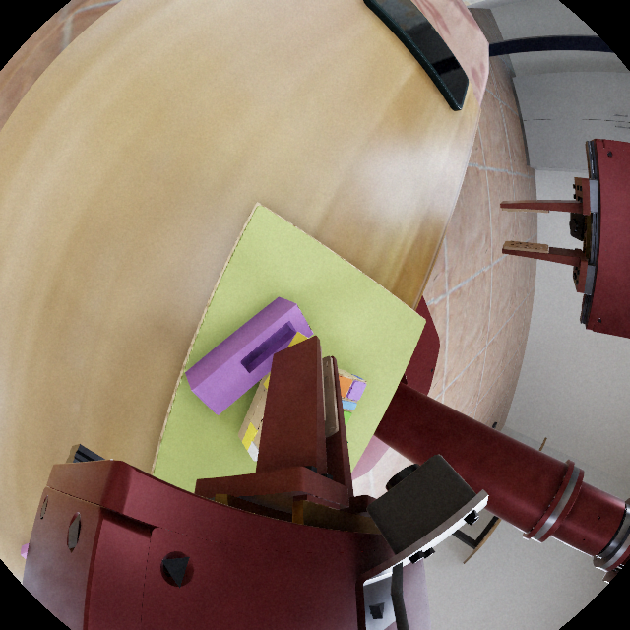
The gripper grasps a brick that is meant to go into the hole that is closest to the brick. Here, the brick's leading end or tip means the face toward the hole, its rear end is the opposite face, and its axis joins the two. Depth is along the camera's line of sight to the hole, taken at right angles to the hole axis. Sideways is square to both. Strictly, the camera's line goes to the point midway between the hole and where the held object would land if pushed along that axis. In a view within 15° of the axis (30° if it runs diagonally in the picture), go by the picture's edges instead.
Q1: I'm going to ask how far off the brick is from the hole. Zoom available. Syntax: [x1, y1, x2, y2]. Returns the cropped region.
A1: [220, 290, 340, 410]
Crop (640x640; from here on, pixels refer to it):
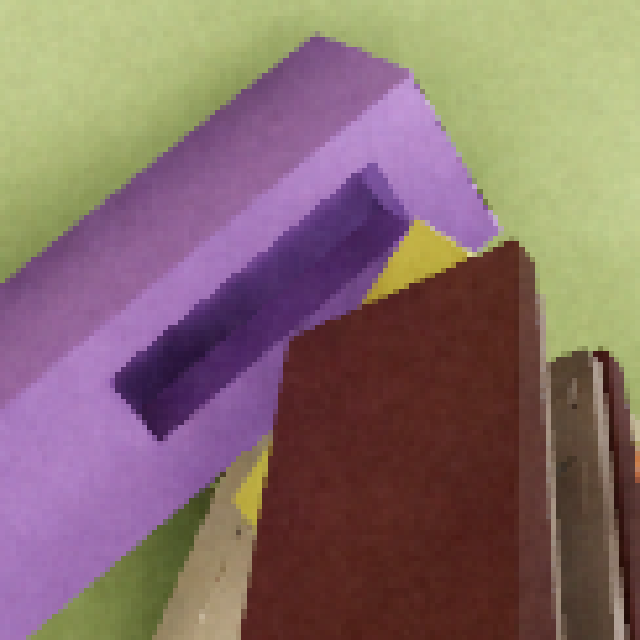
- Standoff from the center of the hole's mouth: 6.9 mm
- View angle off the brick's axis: 37°
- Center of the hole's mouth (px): x=266, y=300
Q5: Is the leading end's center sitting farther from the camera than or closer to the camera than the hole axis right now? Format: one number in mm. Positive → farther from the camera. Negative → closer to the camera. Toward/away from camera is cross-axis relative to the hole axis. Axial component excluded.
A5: 8.6
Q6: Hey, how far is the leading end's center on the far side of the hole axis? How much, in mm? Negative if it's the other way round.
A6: 8.6
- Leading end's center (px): x=353, y=377
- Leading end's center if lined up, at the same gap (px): x=297, y=325
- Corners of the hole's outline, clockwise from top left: x=107, y=380, x=374, y=158, x=415, y=226, x=159, y=443
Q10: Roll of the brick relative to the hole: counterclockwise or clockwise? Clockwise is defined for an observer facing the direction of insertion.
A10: Counterclockwise
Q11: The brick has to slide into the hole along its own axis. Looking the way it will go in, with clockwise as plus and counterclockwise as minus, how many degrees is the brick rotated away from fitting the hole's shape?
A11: -22°
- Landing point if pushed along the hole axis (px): x=321, y=351
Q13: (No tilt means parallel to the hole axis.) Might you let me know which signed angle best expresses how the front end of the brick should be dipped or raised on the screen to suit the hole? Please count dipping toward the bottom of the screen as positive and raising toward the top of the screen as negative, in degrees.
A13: +4°
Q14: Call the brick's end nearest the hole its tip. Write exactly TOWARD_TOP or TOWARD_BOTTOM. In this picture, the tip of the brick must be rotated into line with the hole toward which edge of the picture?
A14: TOWARD_BOTTOM
